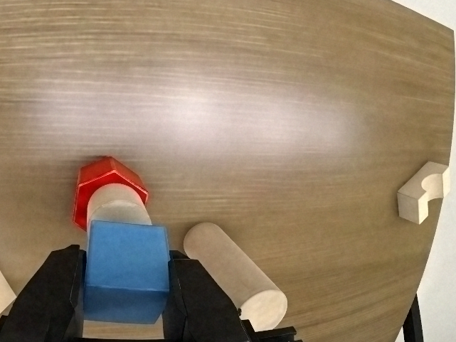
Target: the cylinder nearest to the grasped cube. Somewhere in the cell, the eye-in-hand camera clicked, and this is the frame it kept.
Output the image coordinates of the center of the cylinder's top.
[119, 231]
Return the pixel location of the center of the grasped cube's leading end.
[123, 244]
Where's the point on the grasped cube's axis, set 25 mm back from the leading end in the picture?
[123, 299]
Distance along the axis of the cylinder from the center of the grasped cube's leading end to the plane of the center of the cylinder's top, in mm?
14.3 mm
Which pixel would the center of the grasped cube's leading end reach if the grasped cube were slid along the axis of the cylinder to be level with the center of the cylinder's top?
[120, 230]
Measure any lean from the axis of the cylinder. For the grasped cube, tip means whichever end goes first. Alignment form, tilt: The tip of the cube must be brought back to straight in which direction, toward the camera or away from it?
The tip must be brought back 26° away from the camera.
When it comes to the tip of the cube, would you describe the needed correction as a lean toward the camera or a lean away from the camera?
Away
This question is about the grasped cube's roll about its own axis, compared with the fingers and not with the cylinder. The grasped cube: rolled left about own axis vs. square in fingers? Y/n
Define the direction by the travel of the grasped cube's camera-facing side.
No
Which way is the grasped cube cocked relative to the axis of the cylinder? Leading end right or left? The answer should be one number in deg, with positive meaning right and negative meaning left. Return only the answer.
9
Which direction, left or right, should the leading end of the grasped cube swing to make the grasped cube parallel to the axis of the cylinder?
Left
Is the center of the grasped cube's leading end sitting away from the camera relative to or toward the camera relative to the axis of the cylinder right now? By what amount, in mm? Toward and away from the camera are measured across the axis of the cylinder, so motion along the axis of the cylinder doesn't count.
Toward, 0.3 mm
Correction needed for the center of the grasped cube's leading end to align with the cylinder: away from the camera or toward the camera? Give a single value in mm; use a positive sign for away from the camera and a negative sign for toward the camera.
0.3
